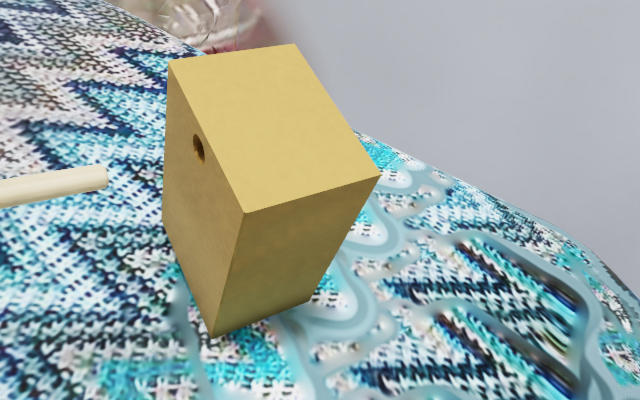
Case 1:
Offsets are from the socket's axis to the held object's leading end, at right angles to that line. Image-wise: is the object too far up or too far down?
Too far down
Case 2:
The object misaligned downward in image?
Yes
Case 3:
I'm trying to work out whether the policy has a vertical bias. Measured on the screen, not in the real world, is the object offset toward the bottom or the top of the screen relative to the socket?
Bottom
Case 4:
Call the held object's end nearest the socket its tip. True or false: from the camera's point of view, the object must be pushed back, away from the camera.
True
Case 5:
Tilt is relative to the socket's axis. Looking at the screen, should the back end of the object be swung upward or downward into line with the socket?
downward
